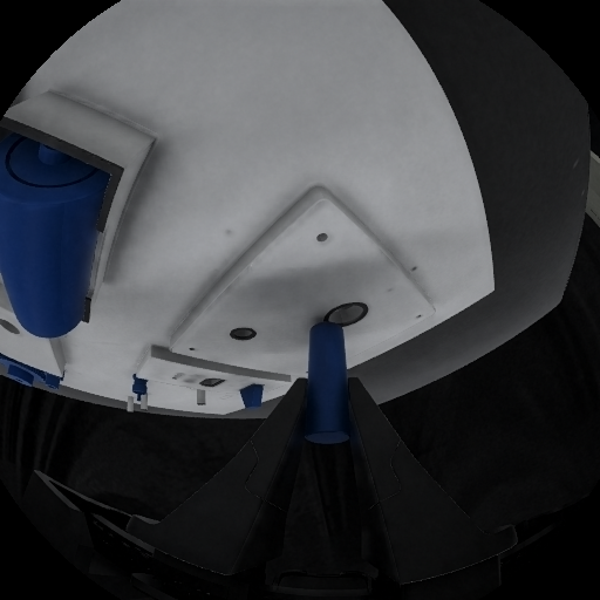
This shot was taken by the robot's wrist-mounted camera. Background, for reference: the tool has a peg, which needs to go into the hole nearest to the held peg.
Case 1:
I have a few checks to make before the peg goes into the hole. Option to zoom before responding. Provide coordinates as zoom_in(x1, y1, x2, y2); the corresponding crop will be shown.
zoom_in(240, 280, 430, 470)
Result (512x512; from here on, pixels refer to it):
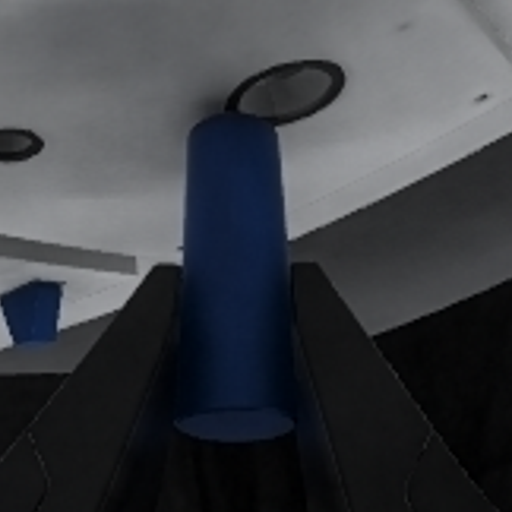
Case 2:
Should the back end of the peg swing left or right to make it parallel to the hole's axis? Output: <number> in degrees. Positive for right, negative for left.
8
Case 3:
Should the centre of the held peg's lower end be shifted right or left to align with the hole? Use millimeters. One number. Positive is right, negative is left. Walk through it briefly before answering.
Leading end at x=232, y=141, hole at x=286, y=95
Gap along the axis ≈ 5.1 mm
Pushed straight in, it lands at x=226, y=116
Its miss has a component of 62.7 px left
Scale that way ≈ 5.69 px/mm
Offset = 62.7 / 5.69 = 11.0 mm
So: 11.0
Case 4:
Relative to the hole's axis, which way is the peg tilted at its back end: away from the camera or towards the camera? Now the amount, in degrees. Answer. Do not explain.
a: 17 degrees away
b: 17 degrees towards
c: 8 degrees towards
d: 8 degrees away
b
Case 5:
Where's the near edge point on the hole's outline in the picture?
x=281, y=71
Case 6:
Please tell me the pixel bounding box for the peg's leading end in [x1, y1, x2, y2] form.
[186, 109, 278, 170]
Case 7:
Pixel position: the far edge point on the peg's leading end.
x=240, y=169
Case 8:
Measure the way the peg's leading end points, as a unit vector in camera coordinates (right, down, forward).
[0.06, -0.66, 0.75]
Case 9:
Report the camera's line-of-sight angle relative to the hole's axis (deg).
62 degrees
